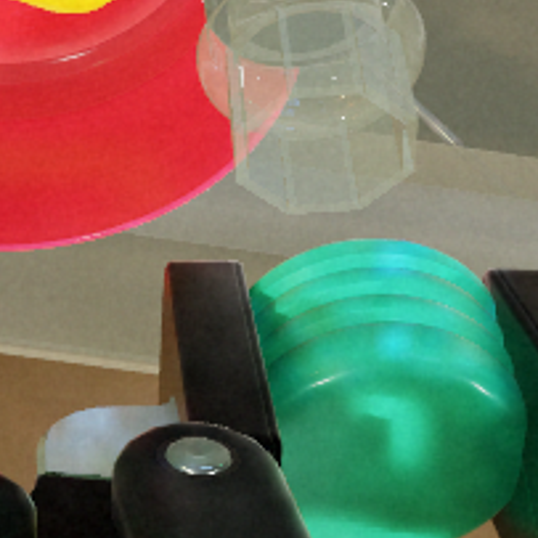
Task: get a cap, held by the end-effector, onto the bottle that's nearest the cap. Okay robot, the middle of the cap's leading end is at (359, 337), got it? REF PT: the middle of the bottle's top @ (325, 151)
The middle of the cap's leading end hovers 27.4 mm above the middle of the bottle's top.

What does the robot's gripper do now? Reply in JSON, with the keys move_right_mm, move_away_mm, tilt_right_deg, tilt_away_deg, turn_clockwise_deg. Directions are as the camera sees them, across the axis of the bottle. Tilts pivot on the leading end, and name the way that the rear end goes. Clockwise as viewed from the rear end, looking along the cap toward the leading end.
{"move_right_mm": -0.5, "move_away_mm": 2.3, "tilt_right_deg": -2, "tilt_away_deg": 8, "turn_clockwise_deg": 0}
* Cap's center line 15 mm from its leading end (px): (383, 453)
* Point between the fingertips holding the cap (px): (355, 354)
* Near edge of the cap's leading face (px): (342, 234)
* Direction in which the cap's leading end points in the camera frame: [0.05, -0.59, 0.81]
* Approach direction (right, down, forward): [0.04, -0.70, 0.71]
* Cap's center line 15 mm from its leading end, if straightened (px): (380, 469)
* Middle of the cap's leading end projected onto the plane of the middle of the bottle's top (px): (327, 136)
